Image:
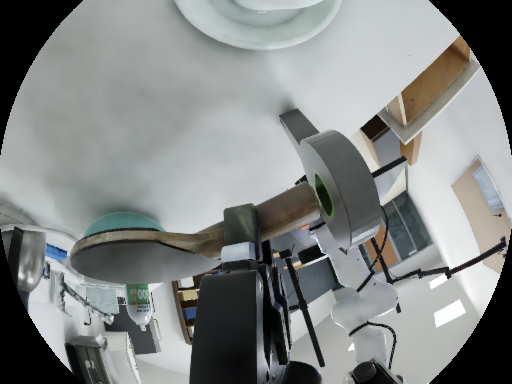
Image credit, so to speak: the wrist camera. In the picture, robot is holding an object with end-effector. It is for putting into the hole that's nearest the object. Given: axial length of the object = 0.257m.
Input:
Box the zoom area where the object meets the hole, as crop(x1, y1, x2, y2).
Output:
crop(140, 90, 370, 320)
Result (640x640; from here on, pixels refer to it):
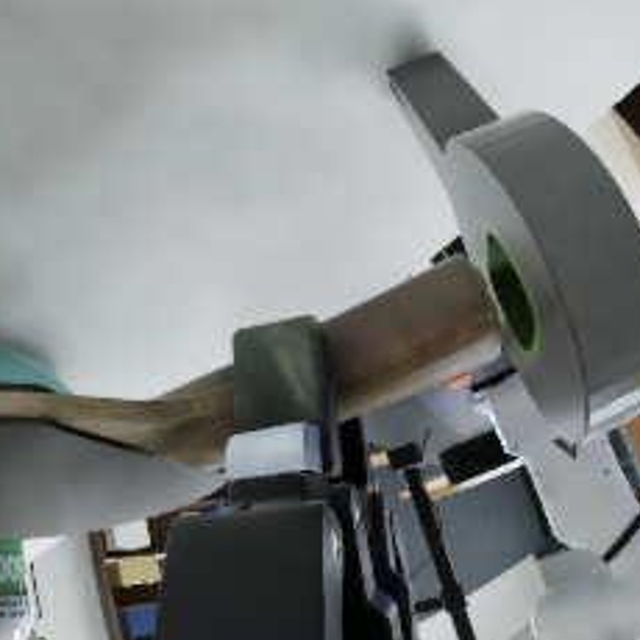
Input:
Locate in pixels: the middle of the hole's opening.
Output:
(508, 294)
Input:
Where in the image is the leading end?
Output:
(483, 305)
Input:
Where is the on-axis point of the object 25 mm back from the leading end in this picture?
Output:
(398, 344)
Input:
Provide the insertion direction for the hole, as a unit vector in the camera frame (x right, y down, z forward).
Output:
[0.91, -0.38, -0.13]
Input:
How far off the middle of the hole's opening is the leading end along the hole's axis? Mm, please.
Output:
6.3 mm
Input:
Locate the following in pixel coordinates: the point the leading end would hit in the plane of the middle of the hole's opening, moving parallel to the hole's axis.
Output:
(505, 296)
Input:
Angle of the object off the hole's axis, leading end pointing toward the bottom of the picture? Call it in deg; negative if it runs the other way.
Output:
-2
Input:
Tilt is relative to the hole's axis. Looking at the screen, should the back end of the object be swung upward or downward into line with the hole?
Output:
upward
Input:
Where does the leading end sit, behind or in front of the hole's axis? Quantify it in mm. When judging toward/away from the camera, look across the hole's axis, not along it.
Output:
Unclear from this view: somewhere between 4.0 mm in front and 11.0 mm behind. A closer look or another angle would help.
